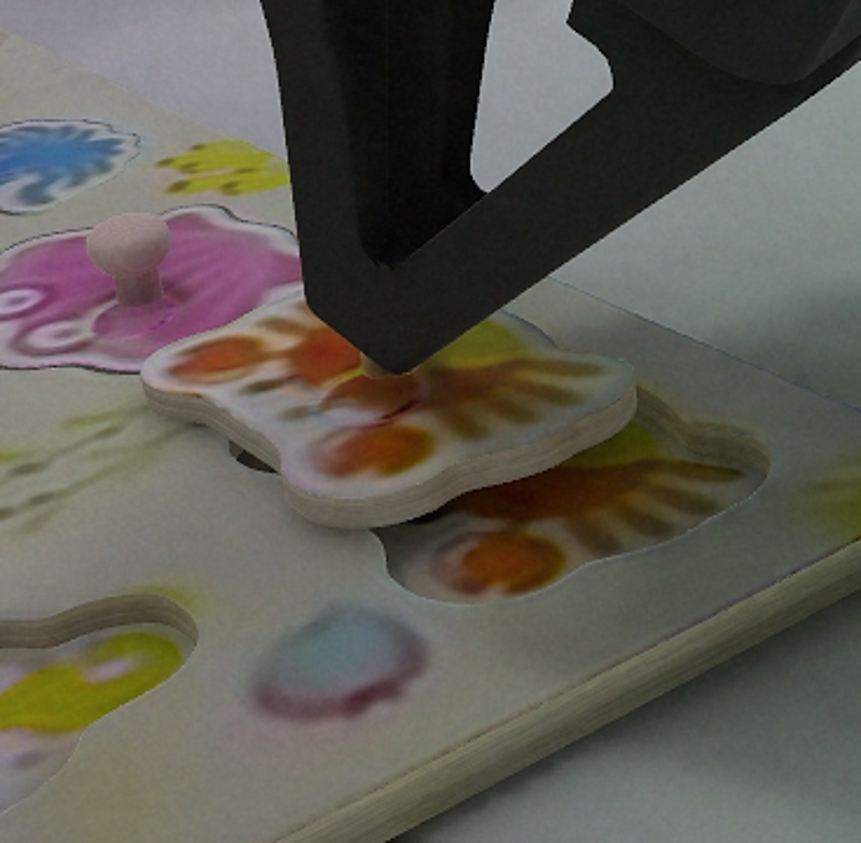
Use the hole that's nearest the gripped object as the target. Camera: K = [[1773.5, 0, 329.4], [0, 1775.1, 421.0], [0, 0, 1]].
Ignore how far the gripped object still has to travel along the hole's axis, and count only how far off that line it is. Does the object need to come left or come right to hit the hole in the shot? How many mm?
Right, 11 mm
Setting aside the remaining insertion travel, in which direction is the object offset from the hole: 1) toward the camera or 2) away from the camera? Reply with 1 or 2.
2
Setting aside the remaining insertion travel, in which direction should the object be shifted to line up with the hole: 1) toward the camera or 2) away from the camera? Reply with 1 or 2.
1
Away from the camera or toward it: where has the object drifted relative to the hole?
Away from it
